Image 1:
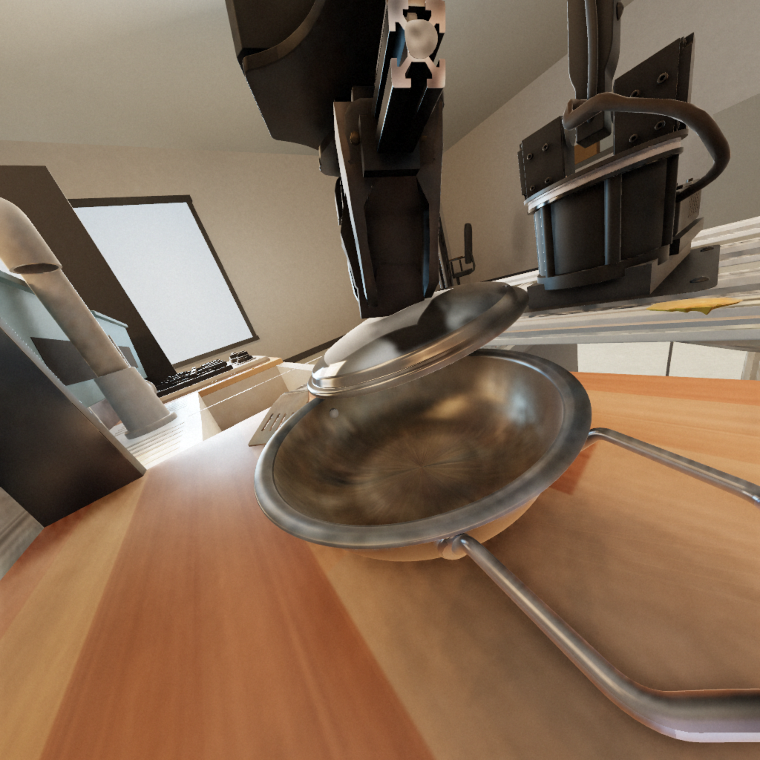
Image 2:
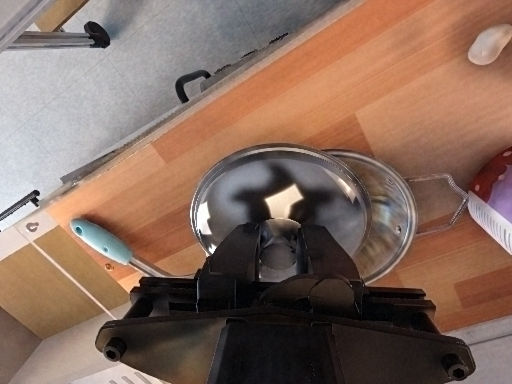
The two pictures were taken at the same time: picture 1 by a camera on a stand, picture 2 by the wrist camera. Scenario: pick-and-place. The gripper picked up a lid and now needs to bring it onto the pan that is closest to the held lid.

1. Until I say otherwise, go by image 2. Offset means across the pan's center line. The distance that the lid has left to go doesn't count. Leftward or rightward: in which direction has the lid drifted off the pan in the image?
Leftward

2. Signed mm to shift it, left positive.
-24.9 mm

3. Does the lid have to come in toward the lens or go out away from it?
out

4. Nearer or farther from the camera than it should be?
nearer

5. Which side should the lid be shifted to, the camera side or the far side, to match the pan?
The far side, 16.7 mm.

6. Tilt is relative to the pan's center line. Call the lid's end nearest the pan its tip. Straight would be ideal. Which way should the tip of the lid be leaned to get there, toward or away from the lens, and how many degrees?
Away from the lens, 7.2°
